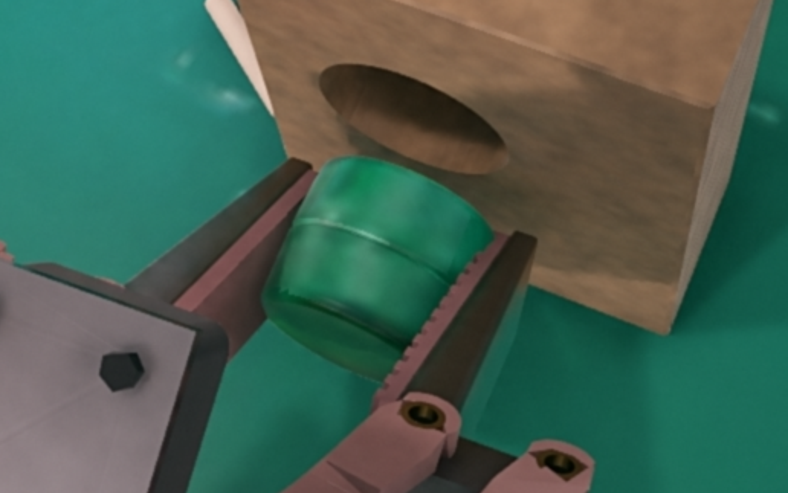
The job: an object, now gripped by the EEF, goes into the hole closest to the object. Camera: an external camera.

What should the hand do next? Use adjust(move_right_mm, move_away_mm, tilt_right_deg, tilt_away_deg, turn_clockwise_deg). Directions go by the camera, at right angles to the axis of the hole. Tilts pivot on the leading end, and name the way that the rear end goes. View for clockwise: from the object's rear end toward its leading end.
adjust(-5.5, -7.3, 1, 0, 0)

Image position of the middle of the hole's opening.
(412, 120)

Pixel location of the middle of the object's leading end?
(411, 203)

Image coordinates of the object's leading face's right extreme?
(497, 245)

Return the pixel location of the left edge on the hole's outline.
(318, 76)

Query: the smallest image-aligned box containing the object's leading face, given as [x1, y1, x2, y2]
[325, 152, 499, 252]

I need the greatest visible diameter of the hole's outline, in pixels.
207 px

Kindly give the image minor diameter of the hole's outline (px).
74 px

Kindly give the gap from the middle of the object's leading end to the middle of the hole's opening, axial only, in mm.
10.5 mm

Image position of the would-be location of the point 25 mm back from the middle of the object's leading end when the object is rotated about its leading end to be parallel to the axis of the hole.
(348, 338)

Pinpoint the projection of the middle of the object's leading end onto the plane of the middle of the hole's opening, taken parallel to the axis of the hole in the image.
(436, 149)
